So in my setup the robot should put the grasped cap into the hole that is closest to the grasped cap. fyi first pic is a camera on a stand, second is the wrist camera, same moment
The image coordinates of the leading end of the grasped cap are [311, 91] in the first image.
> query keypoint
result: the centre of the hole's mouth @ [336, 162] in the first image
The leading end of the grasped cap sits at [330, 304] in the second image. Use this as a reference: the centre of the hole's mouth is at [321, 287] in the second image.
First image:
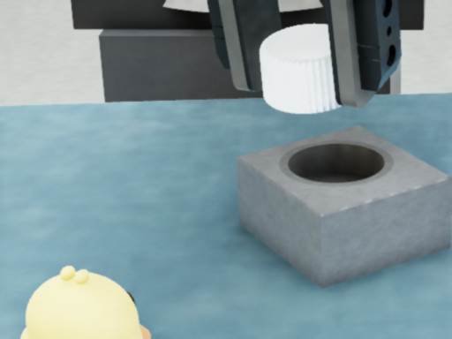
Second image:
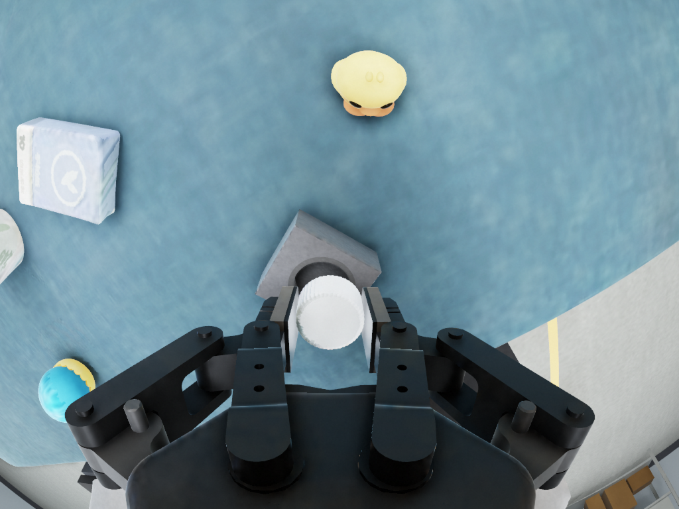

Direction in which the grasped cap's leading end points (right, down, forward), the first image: [0.12, 0.86, 0.49]
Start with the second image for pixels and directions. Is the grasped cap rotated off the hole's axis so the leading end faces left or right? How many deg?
0 degrees
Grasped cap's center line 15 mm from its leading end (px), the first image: [307, 47]
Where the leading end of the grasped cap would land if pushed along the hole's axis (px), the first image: [313, 167]
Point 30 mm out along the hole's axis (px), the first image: [334, 73]
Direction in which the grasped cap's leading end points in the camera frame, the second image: [-0.02, -0.33, 0.94]
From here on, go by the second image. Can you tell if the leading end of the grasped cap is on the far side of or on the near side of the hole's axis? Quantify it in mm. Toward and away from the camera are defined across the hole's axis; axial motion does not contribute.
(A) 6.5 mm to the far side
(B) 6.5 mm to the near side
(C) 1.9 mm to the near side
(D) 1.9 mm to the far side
B
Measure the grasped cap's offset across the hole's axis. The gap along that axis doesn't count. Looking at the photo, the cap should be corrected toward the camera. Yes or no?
No
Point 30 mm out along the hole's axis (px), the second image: [319, 321]
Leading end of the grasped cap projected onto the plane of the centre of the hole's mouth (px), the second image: [330, 276]
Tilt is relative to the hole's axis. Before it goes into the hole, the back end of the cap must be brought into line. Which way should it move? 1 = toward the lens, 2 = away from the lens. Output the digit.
2
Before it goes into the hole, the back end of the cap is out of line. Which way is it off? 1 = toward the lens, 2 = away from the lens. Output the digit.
1
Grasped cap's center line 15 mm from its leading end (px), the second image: [330, 320]
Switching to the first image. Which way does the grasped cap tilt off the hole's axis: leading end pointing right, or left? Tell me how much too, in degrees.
Right, 4 degrees
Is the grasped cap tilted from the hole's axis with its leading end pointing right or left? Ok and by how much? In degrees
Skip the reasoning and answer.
Right, 4 degrees
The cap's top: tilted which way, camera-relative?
Toward the camera.
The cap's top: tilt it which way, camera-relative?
Away from the camera.
